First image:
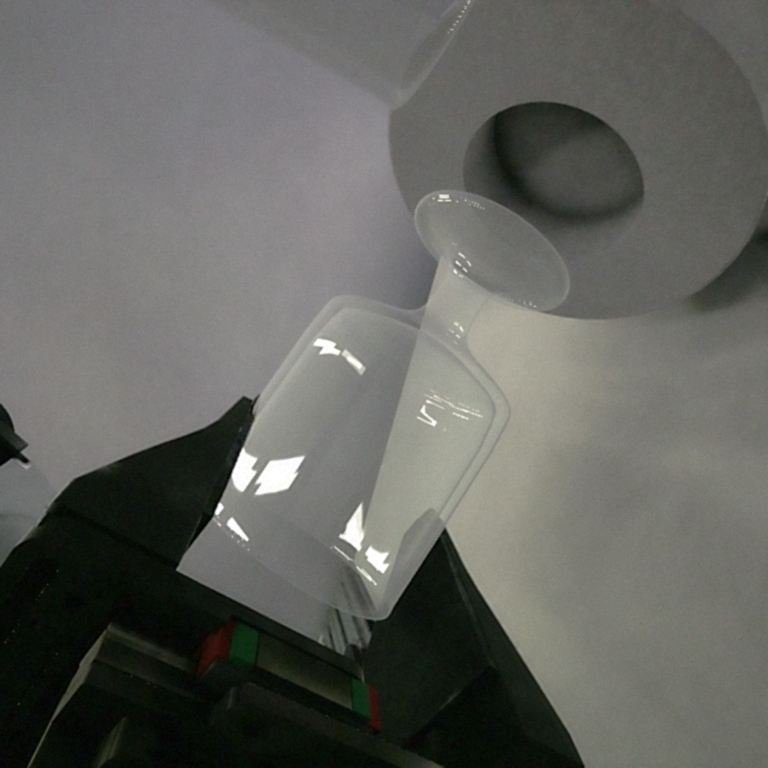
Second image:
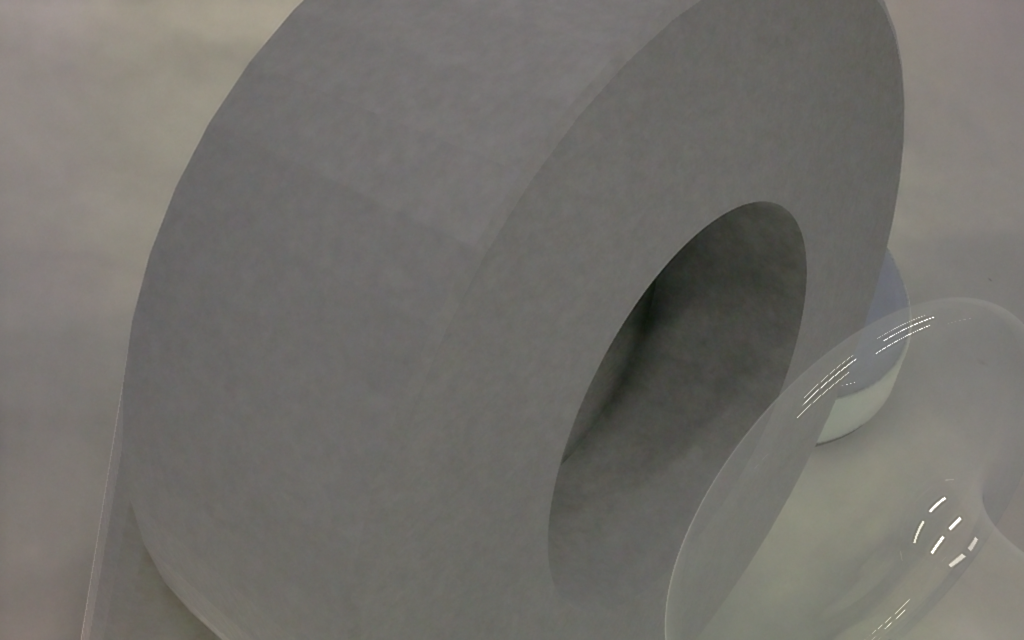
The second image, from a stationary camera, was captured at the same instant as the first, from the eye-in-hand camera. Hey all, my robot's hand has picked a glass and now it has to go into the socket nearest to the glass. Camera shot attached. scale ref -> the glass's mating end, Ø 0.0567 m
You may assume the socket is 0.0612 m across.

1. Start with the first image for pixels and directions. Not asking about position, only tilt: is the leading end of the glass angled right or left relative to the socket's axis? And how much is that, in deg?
2 degrees right
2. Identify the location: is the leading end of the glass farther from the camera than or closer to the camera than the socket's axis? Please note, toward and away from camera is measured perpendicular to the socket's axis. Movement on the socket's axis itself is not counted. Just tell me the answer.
Farther
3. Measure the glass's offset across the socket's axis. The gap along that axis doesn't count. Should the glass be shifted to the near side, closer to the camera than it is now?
Yes
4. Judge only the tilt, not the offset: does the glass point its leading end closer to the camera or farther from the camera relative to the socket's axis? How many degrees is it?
17 degrees closer
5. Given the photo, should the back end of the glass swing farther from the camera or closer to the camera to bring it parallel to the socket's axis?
Closer
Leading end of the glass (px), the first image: x=492, y=249
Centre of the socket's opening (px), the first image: x=546, y=191
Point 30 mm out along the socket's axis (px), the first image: x=510, y=251
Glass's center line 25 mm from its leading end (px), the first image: x=451, y=310
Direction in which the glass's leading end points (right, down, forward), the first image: [0.55, -0.82, 0.12]
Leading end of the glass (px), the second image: x=848, y=507
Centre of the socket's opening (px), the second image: x=691, y=413
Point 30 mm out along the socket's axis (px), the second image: x=897, y=519
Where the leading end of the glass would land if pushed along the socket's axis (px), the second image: x=662, y=411
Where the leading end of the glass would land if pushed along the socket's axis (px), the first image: x=523, y=199
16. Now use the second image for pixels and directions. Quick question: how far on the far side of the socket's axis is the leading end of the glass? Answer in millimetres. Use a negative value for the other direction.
-8.9
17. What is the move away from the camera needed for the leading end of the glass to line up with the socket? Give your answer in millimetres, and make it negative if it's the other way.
8.9
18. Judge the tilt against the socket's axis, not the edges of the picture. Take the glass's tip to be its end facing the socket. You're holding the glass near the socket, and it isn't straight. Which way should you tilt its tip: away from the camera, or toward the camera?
toward
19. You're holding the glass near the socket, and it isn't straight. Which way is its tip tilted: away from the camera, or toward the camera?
away
